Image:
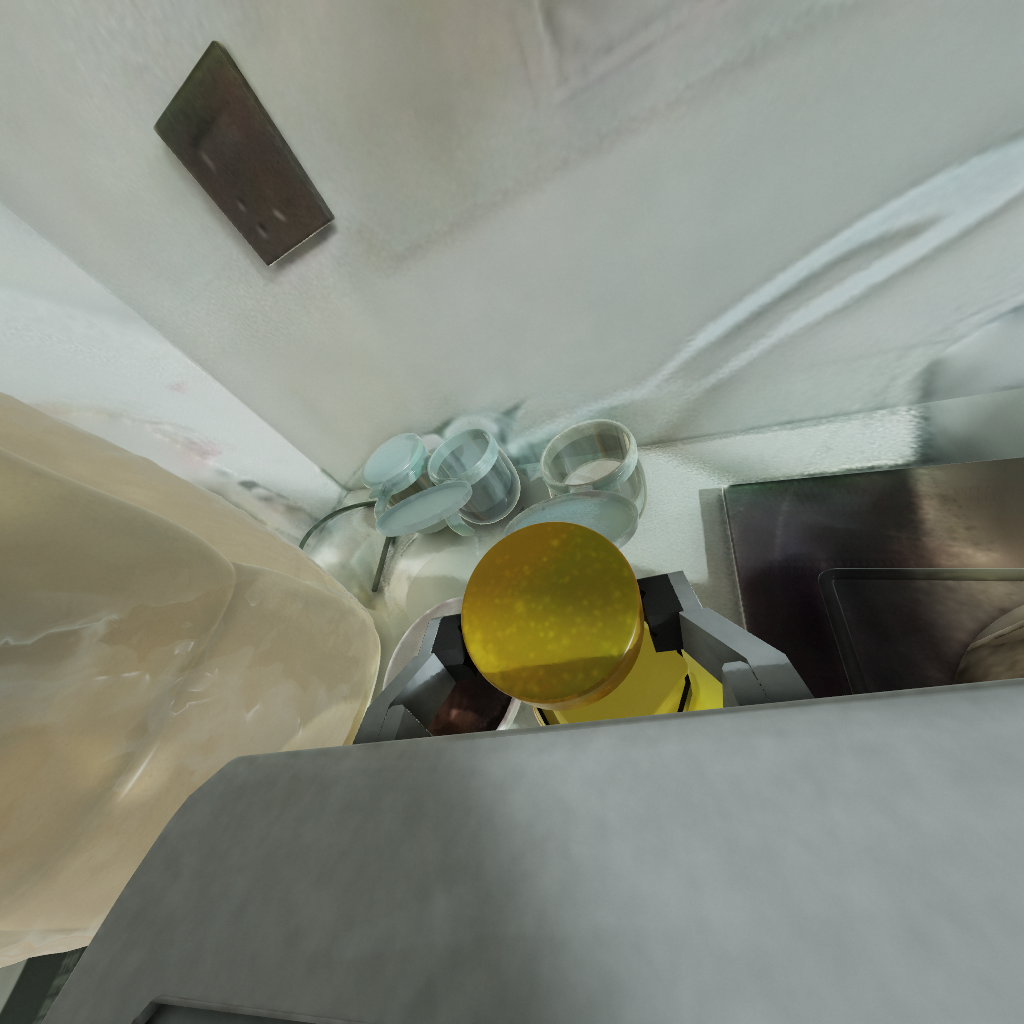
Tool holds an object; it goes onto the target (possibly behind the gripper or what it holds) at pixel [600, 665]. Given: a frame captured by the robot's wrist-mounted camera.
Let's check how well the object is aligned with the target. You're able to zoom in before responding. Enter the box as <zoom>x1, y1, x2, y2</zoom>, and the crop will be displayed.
<zoom>360, 420, 710, 770</zoom>
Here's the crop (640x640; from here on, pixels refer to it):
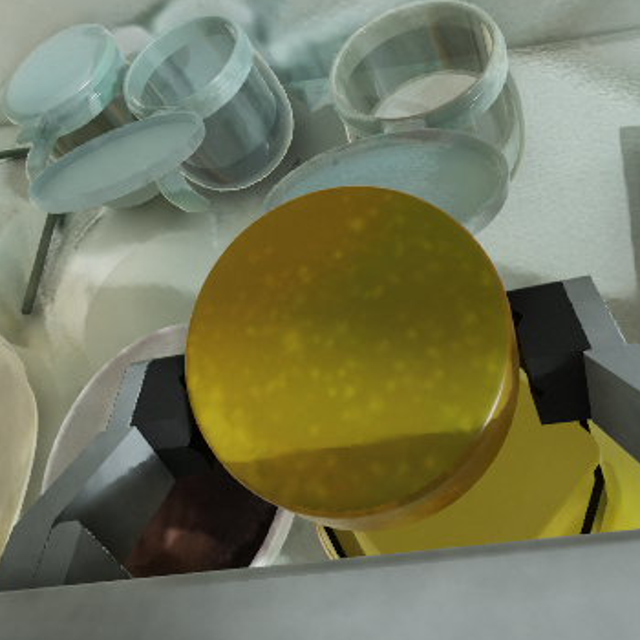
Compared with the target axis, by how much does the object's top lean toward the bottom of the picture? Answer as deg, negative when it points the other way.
4.4
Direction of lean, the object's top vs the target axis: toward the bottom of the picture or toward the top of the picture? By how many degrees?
4.4° down
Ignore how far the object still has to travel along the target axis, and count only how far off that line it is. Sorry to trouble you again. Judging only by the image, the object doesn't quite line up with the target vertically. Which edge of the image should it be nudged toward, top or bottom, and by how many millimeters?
Bottom, 17.2 mm
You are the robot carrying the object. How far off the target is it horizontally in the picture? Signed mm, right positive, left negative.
-12.0 mm
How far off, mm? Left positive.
12.0 mm
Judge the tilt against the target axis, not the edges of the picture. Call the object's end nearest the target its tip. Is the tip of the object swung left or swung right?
It's swung left.
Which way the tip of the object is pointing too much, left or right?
It points too much to the left.
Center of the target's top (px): (438, 449)
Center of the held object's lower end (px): (359, 358)
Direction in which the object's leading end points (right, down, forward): [0.34, 0.54, 0.77]
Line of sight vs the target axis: 18.0°
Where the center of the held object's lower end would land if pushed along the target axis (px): (370, 371)
